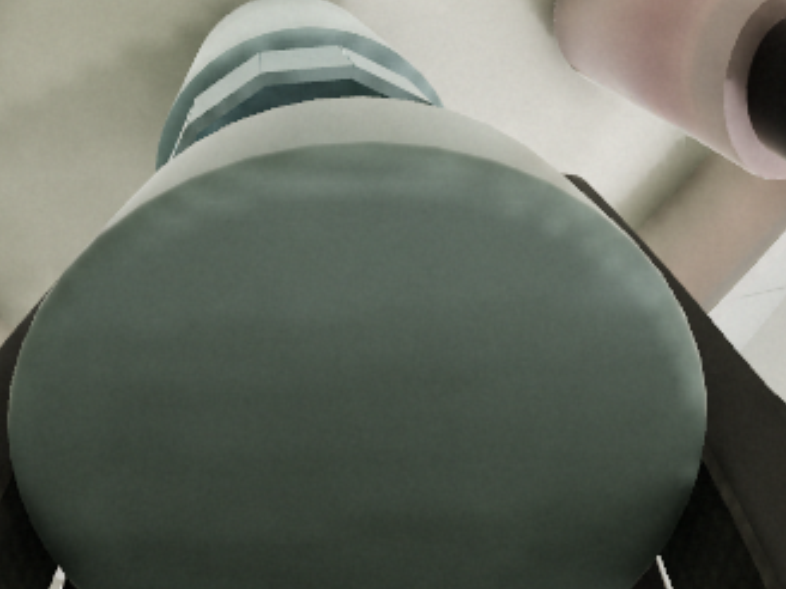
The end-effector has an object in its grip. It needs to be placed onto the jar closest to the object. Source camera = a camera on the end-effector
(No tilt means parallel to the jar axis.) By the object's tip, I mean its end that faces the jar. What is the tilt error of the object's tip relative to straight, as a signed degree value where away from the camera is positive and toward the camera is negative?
+6°
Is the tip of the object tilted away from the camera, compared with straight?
Yes
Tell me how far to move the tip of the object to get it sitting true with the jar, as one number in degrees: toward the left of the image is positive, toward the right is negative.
6°
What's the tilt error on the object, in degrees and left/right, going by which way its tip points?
6° right
